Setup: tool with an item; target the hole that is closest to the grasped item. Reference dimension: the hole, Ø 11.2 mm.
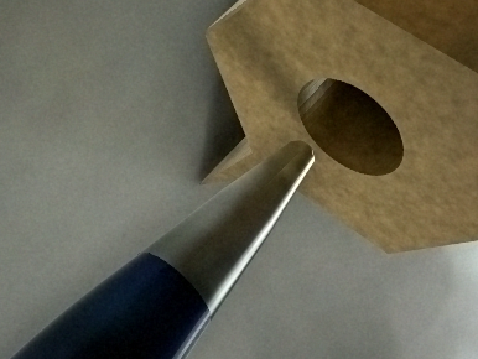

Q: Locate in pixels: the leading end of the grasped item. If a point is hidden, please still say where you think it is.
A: (305, 149)

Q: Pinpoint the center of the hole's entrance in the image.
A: (348, 128)

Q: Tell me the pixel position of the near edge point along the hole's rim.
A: (374, 100)

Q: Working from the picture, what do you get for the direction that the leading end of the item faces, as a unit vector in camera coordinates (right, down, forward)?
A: [0.67, -0.62, 0.41]

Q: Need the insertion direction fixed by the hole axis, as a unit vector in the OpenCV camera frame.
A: [0.64, -0.63, 0.43]

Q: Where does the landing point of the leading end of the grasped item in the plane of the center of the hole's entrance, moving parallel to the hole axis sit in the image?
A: (318, 134)

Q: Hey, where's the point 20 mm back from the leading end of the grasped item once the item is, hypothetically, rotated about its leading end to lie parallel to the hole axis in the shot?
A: (167, 299)

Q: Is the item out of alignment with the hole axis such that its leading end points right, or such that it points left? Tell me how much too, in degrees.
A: right, 1 degree

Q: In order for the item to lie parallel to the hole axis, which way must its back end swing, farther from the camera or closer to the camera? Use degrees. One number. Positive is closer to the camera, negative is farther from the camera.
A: 1

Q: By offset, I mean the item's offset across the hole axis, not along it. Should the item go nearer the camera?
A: Yes

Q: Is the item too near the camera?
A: No

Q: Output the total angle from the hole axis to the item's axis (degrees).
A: 2 degrees
